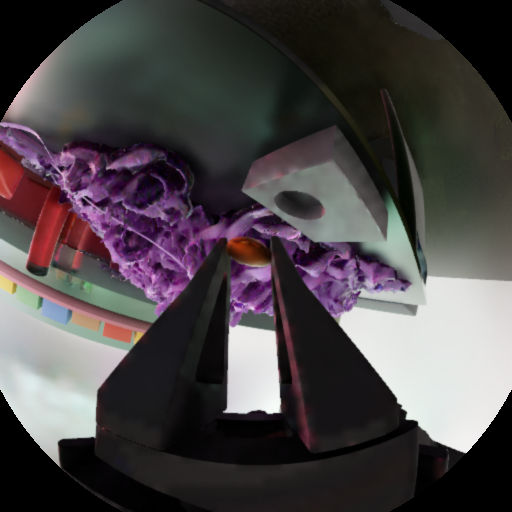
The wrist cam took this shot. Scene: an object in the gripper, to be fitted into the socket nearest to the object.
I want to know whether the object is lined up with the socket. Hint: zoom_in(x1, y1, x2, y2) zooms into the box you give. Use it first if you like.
zoom_in(170, 130, 380, 340)
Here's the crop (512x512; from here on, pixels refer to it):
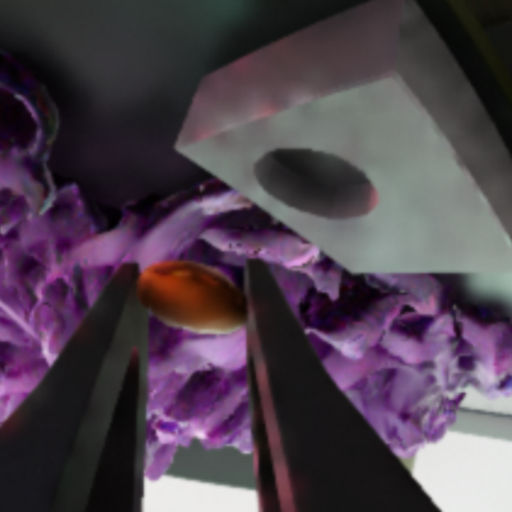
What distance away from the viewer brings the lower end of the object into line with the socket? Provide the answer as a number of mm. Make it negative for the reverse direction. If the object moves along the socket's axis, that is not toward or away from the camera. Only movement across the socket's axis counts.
-10
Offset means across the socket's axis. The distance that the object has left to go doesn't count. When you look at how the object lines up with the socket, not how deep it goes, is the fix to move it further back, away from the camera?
No
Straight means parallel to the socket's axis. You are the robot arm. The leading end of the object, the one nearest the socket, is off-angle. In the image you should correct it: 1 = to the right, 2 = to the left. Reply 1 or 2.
1
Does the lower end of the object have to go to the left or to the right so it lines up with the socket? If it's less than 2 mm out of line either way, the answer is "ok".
Right
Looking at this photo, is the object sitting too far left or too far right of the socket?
It's sitting too far left.
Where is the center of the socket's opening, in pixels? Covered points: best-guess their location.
(315, 187)
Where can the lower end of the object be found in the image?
(202, 265)
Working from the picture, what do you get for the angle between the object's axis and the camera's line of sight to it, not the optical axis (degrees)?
73
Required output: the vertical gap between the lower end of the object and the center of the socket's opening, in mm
17
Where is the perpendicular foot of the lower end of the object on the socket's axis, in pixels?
(292, 275)
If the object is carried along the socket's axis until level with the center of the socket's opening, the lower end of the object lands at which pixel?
(228, 186)
